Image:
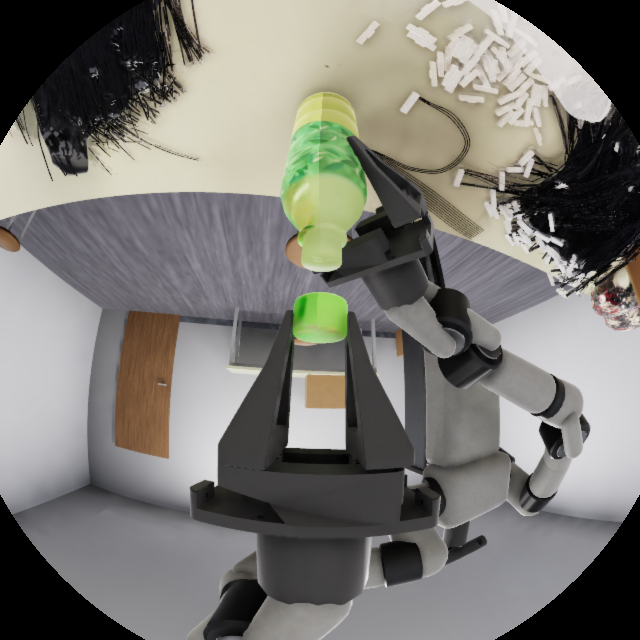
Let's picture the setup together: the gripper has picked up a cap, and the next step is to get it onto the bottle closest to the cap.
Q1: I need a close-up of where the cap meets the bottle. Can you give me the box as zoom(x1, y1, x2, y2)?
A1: zoom(250, 220, 380, 350)
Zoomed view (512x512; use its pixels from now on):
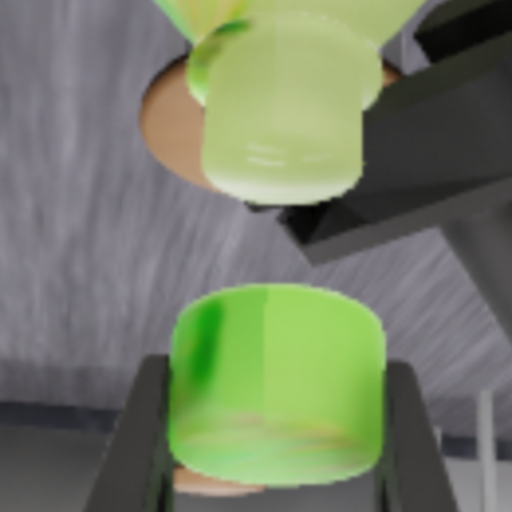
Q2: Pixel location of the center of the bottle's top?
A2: [282, 167]
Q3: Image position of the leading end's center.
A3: [279, 332]
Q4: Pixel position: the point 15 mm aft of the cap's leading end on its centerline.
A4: [276, 431]
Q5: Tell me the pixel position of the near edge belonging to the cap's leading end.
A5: [280, 282]
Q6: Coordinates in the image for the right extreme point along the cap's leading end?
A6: [384, 335]
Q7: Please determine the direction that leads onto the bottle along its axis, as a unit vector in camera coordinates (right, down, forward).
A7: [0.02, -0.95, 0.31]
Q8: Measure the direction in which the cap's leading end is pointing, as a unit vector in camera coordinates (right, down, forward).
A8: [0.03, -0.93, 0.37]
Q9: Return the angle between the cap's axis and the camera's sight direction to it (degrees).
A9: 64.7 deg
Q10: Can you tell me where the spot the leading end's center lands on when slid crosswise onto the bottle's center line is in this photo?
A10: [279, 323]
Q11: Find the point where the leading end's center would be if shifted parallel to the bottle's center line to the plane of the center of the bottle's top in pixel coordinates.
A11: [281, 179]
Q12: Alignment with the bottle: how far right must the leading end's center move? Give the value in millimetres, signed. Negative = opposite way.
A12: 0.0
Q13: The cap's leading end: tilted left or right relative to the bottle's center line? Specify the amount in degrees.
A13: Right, 0.7 deg
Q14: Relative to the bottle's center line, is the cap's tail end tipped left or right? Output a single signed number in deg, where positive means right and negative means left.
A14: -0.7
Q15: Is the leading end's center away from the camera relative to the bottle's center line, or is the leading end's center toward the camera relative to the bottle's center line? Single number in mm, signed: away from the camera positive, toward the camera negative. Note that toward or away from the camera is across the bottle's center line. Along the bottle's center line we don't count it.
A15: 3.3
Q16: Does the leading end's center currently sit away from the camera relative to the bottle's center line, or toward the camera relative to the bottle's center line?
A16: Away
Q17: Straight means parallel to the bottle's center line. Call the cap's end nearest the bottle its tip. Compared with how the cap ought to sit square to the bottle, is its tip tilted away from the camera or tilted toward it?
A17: Away from the camera
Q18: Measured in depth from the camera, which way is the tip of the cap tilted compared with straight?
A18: Away from the camera
